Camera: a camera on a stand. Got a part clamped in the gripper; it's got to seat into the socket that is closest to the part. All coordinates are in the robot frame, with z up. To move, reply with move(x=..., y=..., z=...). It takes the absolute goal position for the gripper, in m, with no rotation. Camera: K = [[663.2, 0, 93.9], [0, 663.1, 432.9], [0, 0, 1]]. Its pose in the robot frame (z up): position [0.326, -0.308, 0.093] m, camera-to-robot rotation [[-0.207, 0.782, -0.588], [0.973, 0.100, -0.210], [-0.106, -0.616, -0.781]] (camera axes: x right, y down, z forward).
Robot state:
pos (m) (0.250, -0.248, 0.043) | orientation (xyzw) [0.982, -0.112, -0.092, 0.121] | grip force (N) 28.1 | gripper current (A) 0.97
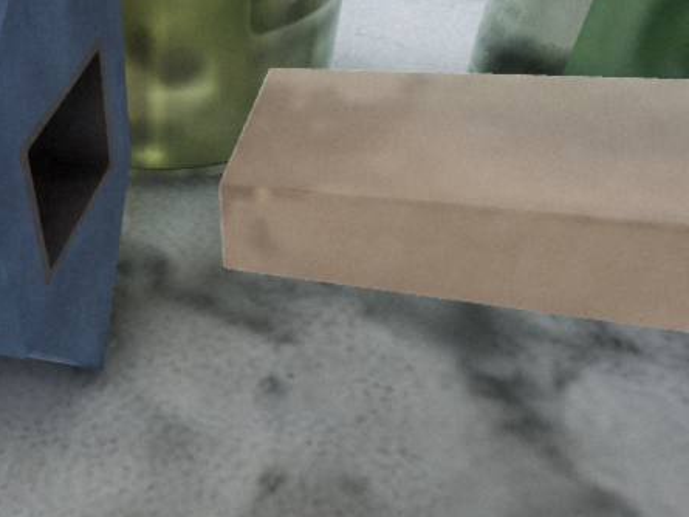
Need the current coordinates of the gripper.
(0.250, -0.248, 0.043)

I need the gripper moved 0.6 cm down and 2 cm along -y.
move(x=0.250, y=-0.268, z=0.037)

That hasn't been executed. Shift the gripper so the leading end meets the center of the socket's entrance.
move(x=0.252, y=-0.272, z=0.045)
